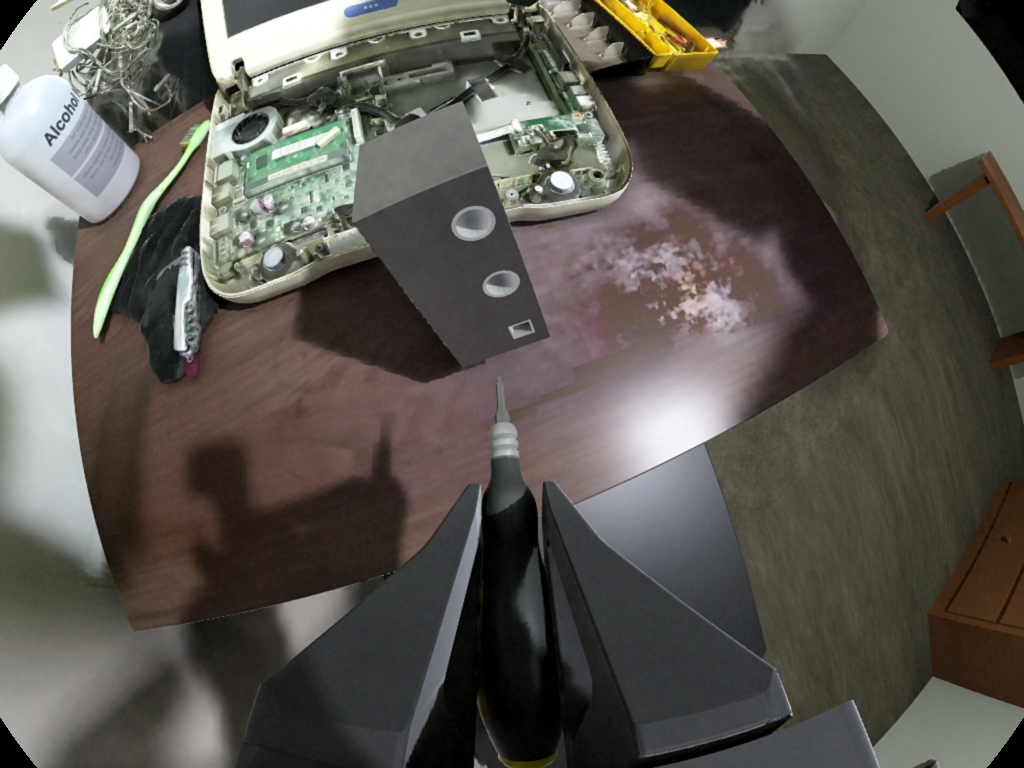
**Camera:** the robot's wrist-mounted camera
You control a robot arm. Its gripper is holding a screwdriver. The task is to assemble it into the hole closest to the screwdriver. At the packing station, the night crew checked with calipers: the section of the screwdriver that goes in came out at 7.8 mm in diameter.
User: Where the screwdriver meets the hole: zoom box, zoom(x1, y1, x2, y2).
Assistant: zoom(330, 190, 590, 450)
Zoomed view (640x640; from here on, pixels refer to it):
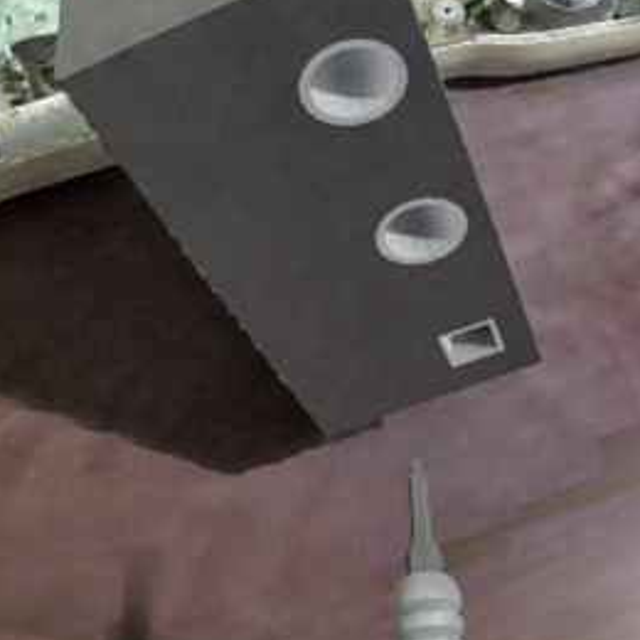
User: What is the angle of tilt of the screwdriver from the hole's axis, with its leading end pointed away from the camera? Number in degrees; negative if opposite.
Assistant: -5
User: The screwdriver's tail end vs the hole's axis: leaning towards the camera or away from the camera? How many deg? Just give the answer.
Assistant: 5° away
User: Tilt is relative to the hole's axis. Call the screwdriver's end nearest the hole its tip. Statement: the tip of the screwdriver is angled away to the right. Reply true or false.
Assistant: true
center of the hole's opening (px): (421, 232)
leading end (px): (416, 459)
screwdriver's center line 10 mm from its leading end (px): (421, 538)
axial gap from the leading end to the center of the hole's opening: 0.0350 m
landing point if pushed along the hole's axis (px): (363, 244)
